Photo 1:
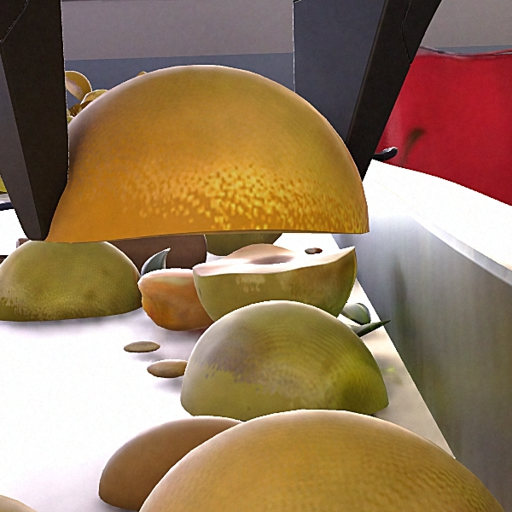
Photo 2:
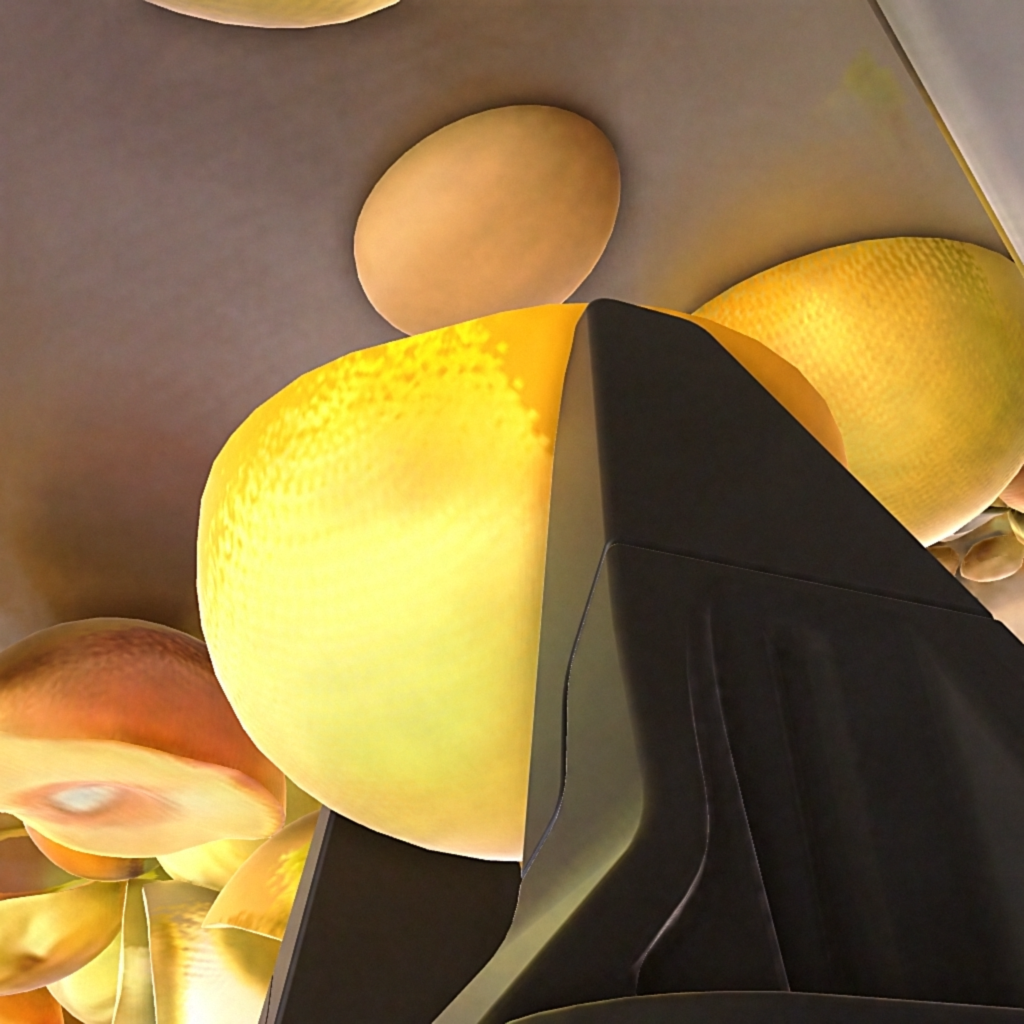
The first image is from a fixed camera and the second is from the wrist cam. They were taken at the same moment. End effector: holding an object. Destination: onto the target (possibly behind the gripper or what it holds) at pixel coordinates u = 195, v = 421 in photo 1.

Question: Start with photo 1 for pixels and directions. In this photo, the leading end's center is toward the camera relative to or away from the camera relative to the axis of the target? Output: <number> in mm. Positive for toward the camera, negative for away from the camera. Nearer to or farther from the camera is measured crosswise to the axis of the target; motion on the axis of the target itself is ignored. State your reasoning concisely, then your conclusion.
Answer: Photo 1: leading end at (202, 237), target at (195, 421)
Photo 2: leading end at (526, 527), target at (494, 297)
Let g be the gap along the axis, d the offset away from photo 1's camera, and s the offset to the right in photo 1
s ≈ 3.1 mm
In photo 1 it looks 35.6 mm out along the axis: 0.96 g + 0.28 d = 35.6
In photo 2 it looks 23.6 mm out along the axis: 0.73 g - 0.54 d - 0.42 s = 23.6
Solving: g = 36.2 mm, d = 2.9 mm
Answer: -2.9
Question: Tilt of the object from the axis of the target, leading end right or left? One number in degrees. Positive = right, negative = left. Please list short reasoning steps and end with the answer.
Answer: Leading end at (202, 237)
30 mm back along its center line: (200, 82)
If it were straight, that would be at (194, 82)
The difference has a component of 5.4 px right
At about 5.19 px/mm, that's 5.4 / 5.19 = 1.0 mm
Its rear end leans asin(1.0 / 30) = 2° that way, so its leading end points left
Answer: -2
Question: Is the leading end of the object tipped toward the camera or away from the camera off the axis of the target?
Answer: toward
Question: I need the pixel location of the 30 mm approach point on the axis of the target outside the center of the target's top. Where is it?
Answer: (187, 271)
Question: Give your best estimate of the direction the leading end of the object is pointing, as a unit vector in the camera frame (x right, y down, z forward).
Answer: [0.01, 1.00, 0.08]
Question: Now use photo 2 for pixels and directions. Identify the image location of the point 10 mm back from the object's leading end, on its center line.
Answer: (534, 609)
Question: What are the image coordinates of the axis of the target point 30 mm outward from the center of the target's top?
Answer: (516, 500)
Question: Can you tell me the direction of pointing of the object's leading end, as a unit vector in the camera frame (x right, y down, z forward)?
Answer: [-0.07, -0.79, 0.60]
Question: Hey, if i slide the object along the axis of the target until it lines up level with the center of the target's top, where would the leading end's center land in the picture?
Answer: (496, 271)
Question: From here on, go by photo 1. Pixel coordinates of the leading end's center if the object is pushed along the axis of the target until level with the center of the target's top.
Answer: (210, 416)
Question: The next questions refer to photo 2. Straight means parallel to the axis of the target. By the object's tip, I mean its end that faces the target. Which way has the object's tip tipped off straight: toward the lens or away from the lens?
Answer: Away from the lens, by 4°.
